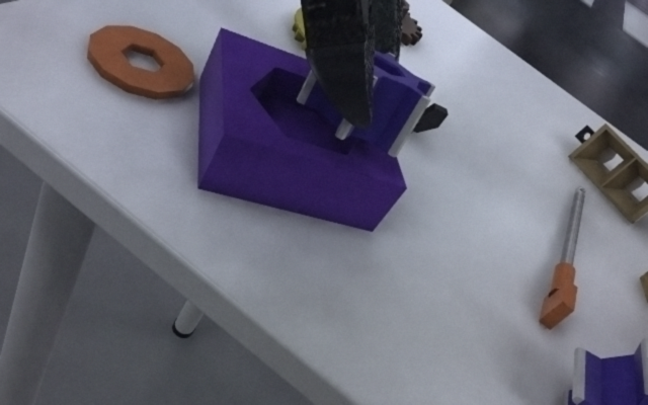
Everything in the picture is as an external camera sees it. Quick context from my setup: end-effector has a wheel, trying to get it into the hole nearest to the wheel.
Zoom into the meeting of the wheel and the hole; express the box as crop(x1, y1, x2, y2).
crop(200, 0, 500, 300)
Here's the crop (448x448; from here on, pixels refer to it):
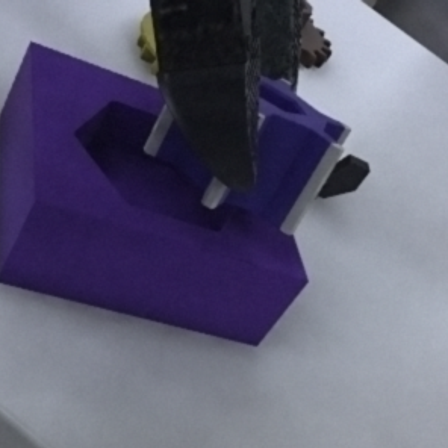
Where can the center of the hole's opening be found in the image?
[164, 163]
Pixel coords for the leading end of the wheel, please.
[226, 180]
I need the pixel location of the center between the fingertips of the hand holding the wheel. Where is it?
[256, 199]
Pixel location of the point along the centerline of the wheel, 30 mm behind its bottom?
[264, 112]
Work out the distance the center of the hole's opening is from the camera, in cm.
34.9 cm
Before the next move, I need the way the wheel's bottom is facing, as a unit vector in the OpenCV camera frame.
[-0.44, 0.78, 0.45]
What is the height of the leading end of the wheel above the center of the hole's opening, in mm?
9.4 mm
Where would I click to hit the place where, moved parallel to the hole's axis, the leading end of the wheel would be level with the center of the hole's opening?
[215, 198]
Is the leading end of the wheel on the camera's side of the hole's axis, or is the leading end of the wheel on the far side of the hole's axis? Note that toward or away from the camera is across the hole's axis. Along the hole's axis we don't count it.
Camera's side
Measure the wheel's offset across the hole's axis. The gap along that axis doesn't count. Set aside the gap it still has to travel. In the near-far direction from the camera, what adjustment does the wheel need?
Move it farther from the camera.
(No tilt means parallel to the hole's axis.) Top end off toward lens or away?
away
